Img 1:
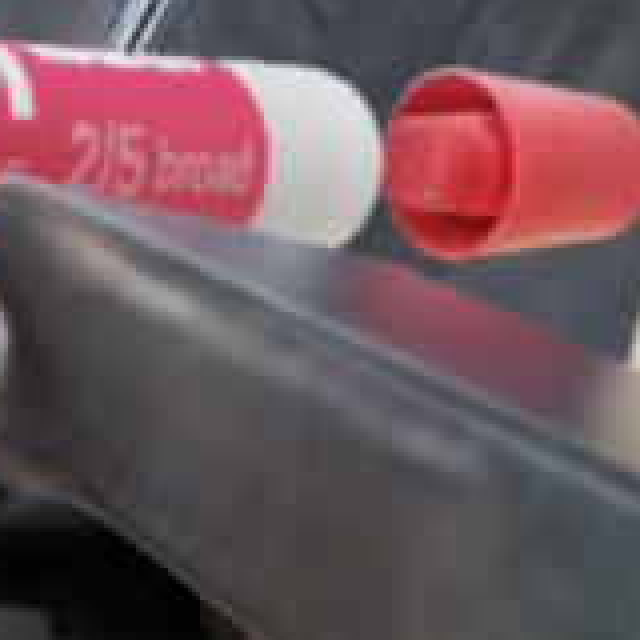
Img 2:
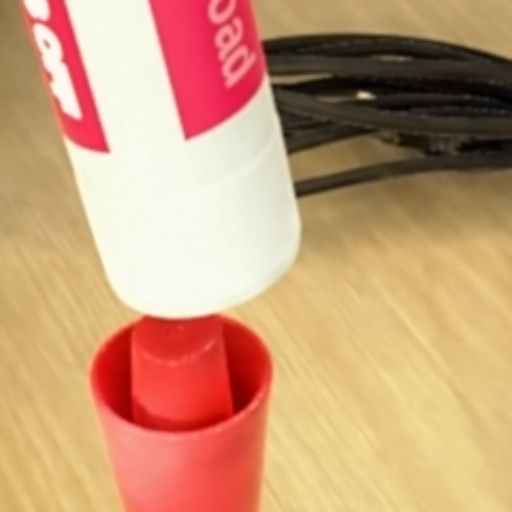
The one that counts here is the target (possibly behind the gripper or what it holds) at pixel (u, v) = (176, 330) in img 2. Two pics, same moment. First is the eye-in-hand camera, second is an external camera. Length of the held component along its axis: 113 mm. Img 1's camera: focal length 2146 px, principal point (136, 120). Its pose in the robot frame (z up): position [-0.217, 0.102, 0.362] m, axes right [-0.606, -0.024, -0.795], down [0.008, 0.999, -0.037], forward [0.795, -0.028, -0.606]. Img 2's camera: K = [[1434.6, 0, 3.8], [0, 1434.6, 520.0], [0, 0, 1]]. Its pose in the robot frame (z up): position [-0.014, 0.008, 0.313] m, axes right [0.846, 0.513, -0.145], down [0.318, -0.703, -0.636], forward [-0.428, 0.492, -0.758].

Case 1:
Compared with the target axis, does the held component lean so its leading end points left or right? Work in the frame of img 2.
Right
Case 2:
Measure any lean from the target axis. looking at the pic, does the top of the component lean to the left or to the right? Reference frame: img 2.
left
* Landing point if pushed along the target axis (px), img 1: (383, 165)
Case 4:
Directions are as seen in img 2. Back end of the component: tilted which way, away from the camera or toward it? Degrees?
Away from the camera, 5°
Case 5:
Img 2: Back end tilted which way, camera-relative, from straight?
Away from the camera.
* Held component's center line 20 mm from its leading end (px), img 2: (154, 66)
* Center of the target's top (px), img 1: (408, 162)
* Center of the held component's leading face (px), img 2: (205, 258)
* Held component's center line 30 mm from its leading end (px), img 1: (96, 153)
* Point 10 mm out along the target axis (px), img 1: (332, 160)
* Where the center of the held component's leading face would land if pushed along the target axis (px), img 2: (208, 337)
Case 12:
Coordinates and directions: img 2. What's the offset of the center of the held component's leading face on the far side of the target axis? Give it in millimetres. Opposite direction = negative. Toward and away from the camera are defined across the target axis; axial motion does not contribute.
-1
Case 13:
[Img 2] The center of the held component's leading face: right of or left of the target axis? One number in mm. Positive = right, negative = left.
3
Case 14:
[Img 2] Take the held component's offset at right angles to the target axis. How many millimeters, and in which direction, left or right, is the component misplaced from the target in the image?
3 mm, right
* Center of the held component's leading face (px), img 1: (307, 163)
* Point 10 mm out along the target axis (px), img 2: (171, 252)
